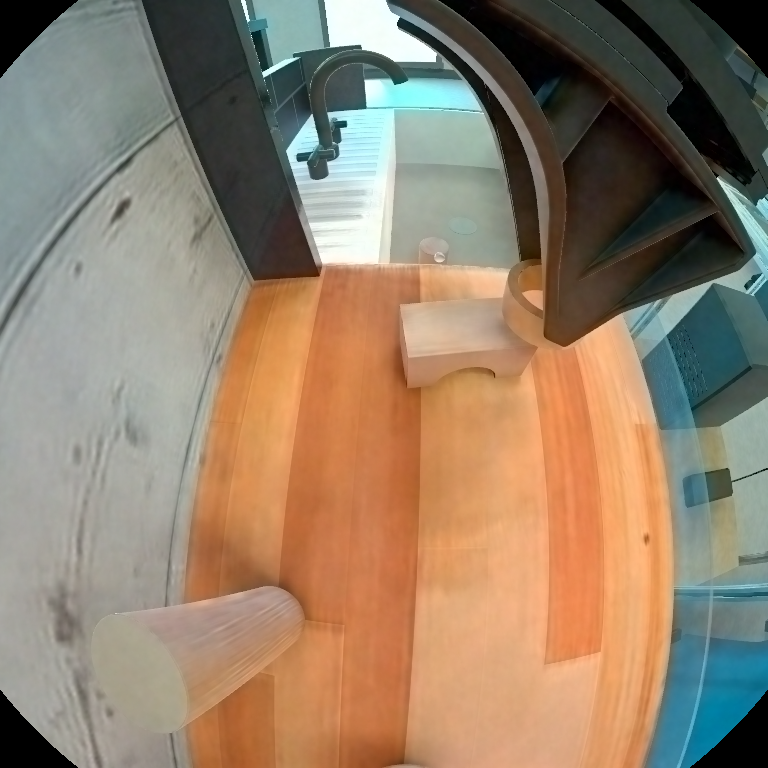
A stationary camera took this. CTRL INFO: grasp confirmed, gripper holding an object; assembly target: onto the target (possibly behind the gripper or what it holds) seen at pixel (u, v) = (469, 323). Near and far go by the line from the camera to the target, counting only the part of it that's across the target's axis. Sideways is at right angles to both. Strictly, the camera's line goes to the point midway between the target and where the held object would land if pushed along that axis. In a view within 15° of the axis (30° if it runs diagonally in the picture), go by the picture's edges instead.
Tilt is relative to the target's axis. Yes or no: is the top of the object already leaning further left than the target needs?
yes
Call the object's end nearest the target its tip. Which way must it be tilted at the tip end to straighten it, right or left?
left
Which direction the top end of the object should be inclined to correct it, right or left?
It should be inclined to the right.
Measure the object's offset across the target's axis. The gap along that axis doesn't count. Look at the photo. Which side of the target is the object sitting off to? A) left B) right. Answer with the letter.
B
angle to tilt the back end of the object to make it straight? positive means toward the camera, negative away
+3.5°
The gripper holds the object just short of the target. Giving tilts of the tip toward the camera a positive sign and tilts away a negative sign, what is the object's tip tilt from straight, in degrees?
+3.5°
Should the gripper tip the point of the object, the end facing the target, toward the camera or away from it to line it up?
Away from it
